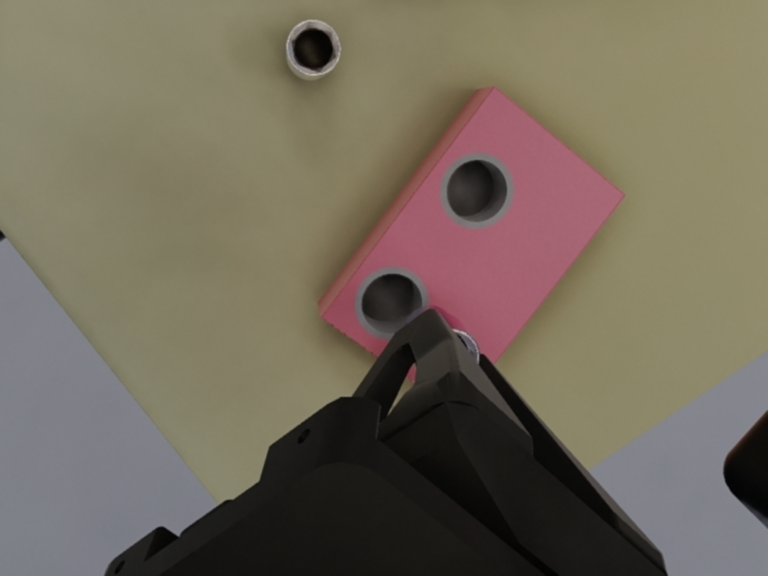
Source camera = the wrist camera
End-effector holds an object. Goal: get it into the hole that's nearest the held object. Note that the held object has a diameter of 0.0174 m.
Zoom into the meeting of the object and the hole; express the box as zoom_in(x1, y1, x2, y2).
zoom_in(340, 170, 540, 370)
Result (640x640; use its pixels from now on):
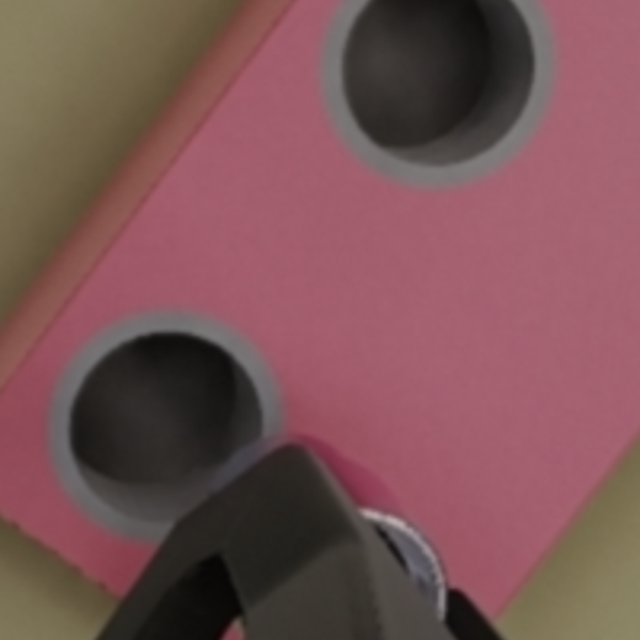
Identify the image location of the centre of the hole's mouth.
[166, 427]
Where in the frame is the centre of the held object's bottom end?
[283, 506]
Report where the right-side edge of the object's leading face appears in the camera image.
[359, 503]
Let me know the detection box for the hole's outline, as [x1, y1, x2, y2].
[69, 332, 262, 522]
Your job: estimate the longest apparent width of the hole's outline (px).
196
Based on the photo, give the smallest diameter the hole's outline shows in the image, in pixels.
188
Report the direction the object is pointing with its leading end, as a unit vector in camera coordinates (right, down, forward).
[-0.15, -0.29, 0.95]
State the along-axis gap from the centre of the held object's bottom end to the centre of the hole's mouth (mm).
6
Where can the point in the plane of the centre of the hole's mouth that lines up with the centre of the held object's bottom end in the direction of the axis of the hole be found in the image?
[271, 490]
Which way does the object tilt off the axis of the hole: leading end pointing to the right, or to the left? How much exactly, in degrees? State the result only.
1° left
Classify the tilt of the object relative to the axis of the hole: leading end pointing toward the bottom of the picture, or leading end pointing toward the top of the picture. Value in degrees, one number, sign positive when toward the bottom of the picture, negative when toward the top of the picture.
-5
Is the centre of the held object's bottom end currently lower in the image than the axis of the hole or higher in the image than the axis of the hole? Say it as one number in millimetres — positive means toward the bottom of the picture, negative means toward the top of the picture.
6
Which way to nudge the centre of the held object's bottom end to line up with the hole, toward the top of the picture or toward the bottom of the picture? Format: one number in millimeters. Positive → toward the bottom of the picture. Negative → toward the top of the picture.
-6
